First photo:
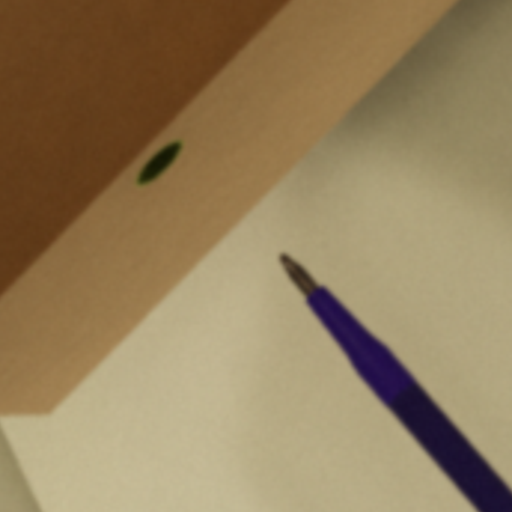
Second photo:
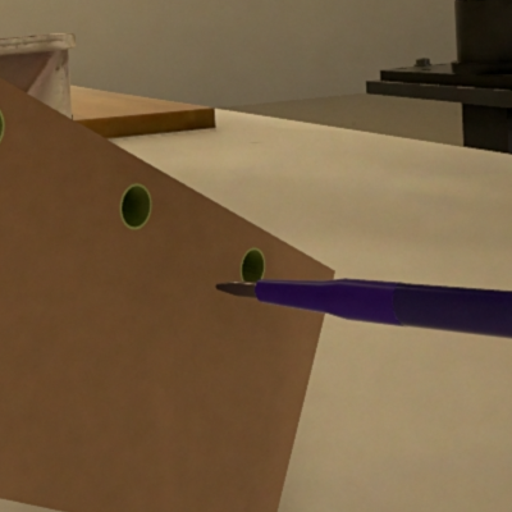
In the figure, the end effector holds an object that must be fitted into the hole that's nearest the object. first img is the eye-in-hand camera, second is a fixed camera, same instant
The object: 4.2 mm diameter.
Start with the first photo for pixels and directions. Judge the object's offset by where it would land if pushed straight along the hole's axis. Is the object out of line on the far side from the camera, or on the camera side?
On the far side from the camera, 7 mm.
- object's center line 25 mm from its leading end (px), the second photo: (474, 311)

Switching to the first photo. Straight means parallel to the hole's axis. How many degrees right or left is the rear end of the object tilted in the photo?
4° left.

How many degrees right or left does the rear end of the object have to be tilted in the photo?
4° right.
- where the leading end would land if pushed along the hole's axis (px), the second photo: (128, 262)
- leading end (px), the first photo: (281, 255)

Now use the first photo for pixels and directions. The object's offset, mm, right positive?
2 mm
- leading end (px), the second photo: (217, 286)
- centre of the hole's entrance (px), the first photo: (159, 163)
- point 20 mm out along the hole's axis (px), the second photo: (281, 232)

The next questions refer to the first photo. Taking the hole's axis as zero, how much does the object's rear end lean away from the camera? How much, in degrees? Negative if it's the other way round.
-8
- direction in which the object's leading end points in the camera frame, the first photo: [-0.65, -0.75, 0.11]
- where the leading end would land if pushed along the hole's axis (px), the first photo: (190, 163)
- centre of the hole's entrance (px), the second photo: (136, 206)
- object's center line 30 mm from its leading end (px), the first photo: (470, 472)

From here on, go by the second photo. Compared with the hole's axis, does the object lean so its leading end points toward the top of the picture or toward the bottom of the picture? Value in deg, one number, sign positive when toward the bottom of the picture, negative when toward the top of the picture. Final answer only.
9

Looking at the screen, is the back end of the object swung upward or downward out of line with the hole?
upward

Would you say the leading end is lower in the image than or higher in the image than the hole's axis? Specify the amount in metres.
lower, 0.008 m

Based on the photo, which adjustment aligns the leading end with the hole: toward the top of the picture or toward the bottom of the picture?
up
